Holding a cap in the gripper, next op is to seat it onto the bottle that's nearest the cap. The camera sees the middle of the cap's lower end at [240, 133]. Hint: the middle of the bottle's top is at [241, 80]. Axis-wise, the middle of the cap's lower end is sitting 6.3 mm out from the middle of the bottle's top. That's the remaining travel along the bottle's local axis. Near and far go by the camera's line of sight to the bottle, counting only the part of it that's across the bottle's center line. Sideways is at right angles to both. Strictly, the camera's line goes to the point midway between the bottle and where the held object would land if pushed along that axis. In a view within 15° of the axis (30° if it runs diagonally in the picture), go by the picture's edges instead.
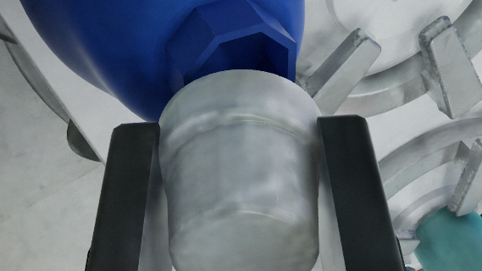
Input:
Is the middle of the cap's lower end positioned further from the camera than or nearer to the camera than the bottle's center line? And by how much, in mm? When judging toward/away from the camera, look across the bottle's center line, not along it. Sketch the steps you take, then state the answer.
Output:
Leading end at [240, 133], bottle at [241, 80]
Gap along the axis ≈ 6.3 mm
Pushed straight on, it lands at [224, 108]
Its miss has a component of 14.0 px further from the camera
Scale that way ≈ 4.67 px/mm
Offset = 14.0 / 4.67 = 3.0 mm
Answer: further, 3.0 mm
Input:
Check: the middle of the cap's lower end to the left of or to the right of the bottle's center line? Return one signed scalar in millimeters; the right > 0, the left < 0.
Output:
-4.6
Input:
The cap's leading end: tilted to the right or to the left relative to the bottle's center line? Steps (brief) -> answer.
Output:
Leading end at [240, 133]
20 mm back along its center line: [244, 237]
If it were straight, that would be at [300, 227]
The difference has a component of 51.8 px to the left
At about 7.59 px/mm, that's 51.8 / 7.59 = 6.8 mm
Its rear end leans asin(6.8 / 20) = 20° that way, so its leading end points to the right
Answer: right
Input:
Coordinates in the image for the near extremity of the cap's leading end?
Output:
[204, 73]
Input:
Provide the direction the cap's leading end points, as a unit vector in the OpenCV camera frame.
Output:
[-0.02, -0.73, 0.69]
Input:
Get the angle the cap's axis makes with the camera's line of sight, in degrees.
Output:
43°
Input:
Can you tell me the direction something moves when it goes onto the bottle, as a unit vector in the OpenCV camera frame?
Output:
[-0.39, -0.66, 0.64]
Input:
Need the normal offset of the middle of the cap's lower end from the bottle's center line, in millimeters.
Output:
5.5 mm
